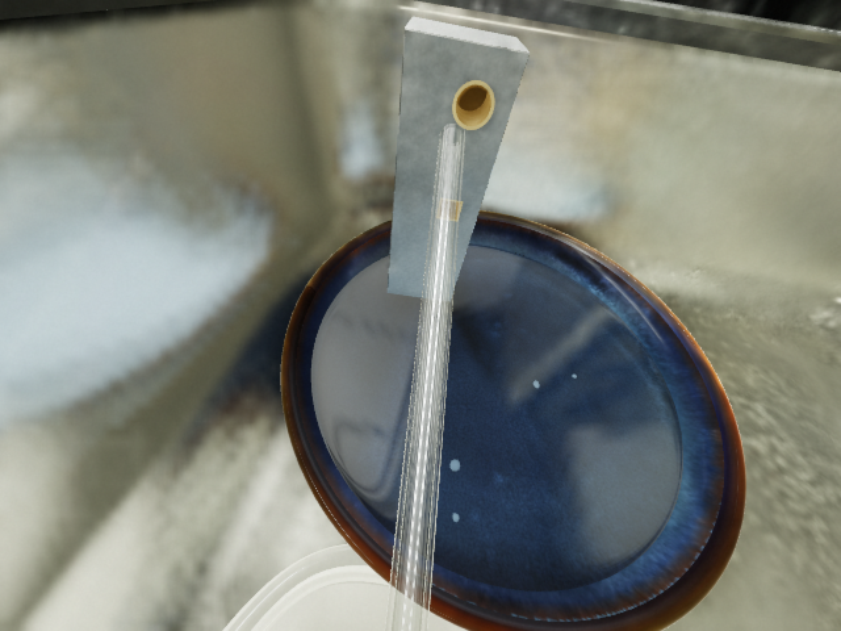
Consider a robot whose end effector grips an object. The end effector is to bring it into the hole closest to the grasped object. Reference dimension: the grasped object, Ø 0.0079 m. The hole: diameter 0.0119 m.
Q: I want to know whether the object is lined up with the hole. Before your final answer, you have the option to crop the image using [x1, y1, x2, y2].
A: [360, 40, 540, 220]
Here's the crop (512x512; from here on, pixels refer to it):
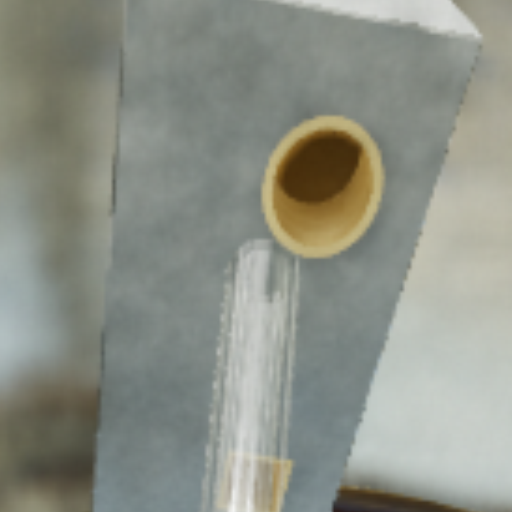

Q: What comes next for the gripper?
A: Swing the object's tail end 7° to the right and 21° nearer to the camera, pivoting on its leading end. Shift the object 7.2 mm to the right. Then guide it straight in.
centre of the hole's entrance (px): [322, 190]
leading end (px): [263, 271]
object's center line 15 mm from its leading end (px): [253, 381]
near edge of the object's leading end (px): [258, 237]
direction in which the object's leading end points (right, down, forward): [0.11, -0.95, 0.31]
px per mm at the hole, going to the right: 8.7
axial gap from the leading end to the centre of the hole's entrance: 18.0 mm
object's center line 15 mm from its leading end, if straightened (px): [264, 329]
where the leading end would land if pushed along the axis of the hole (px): [263, 216]
